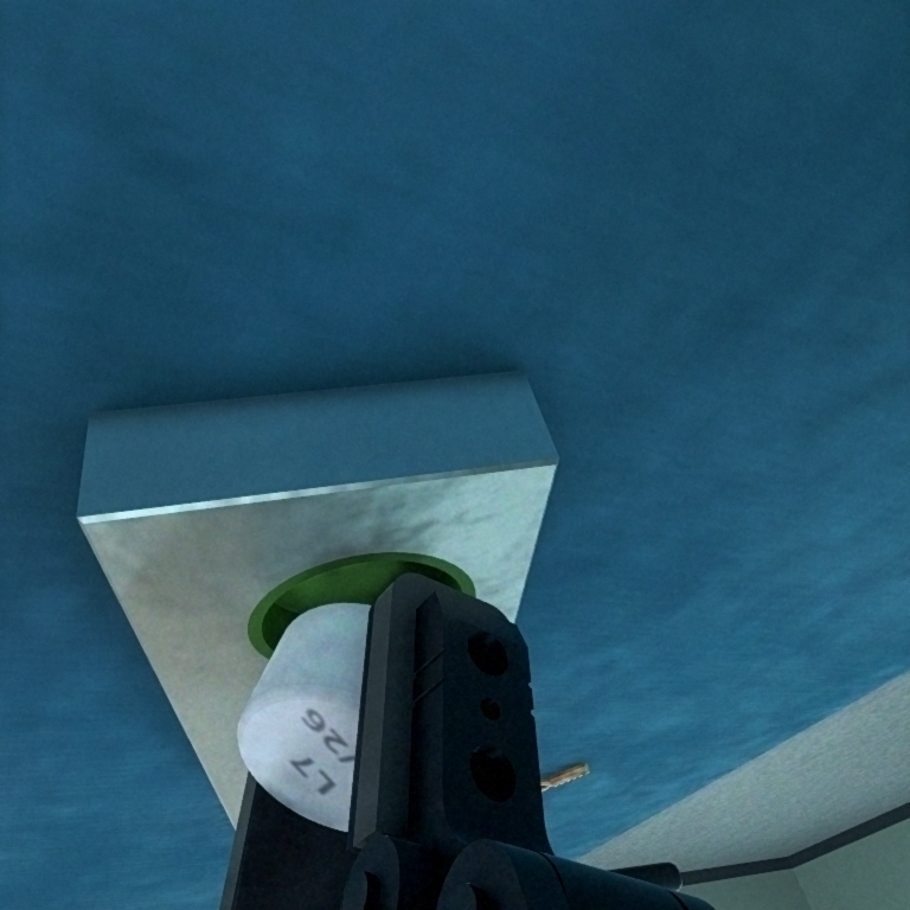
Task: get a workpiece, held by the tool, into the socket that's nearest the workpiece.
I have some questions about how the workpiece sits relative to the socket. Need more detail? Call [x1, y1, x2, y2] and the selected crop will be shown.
[190, 450, 570, 830]
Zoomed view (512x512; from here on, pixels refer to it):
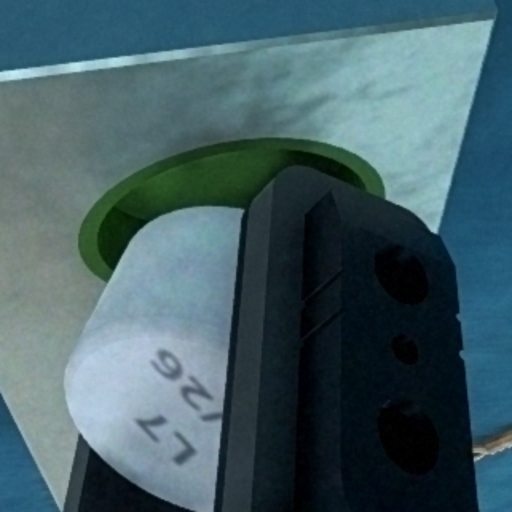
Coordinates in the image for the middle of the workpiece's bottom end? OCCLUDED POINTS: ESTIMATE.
[246, 306]
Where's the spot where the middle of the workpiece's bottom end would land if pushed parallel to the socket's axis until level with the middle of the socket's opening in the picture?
[233, 225]
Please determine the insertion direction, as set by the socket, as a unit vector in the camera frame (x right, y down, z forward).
[-0.22, -0.74, 0.63]
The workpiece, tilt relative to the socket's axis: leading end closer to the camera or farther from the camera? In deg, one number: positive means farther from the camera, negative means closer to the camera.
19
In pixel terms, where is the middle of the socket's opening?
[236, 226]
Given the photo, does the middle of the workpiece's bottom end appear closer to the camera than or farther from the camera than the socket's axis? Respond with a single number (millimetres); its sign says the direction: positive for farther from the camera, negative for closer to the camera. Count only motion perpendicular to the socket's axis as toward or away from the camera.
-0.4
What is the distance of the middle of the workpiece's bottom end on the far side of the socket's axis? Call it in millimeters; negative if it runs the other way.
-0.4
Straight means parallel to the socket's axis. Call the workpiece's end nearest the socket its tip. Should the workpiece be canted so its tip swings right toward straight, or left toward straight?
Left
